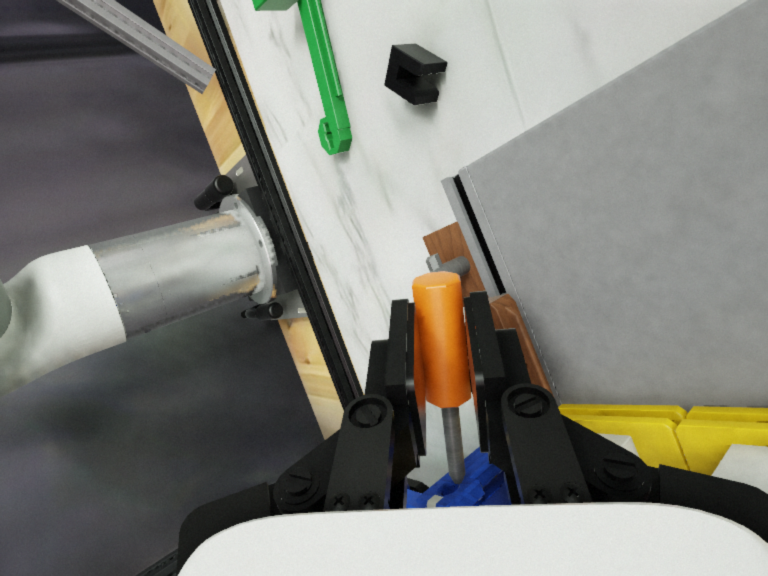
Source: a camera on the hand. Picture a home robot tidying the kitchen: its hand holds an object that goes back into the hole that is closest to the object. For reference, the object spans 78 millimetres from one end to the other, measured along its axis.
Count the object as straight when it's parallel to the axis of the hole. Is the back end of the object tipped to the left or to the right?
right
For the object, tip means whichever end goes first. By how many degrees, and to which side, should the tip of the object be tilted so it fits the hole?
12.9° to the right
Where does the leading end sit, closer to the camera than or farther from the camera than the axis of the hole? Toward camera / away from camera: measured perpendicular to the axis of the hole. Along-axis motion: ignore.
closer
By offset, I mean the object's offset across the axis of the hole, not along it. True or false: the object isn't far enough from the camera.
True
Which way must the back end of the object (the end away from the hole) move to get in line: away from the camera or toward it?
Away from the camera
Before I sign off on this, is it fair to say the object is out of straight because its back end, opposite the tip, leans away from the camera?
No
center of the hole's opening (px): (448,488)
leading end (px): (458,482)
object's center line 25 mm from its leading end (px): (451,423)
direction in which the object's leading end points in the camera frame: [0.14, 0.94, 0.30]
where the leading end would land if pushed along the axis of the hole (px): (461,489)
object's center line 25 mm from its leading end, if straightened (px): (432,419)
